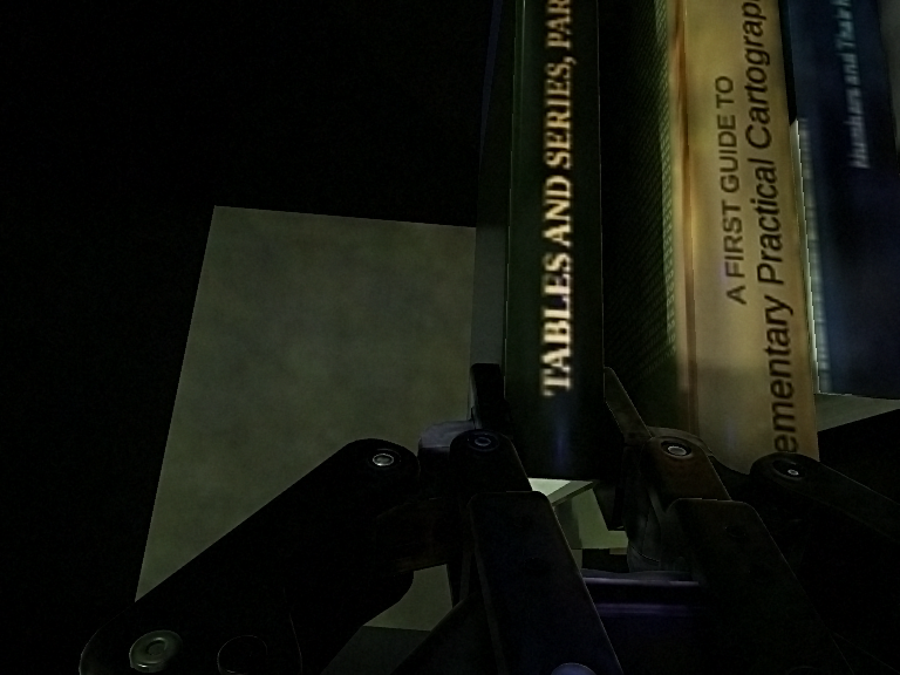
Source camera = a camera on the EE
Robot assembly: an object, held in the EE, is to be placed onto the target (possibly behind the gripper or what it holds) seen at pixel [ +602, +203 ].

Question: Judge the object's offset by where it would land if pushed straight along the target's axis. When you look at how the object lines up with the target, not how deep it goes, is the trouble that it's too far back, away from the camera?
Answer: Yes
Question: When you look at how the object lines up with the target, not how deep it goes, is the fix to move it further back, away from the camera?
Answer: No
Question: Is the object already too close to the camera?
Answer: No
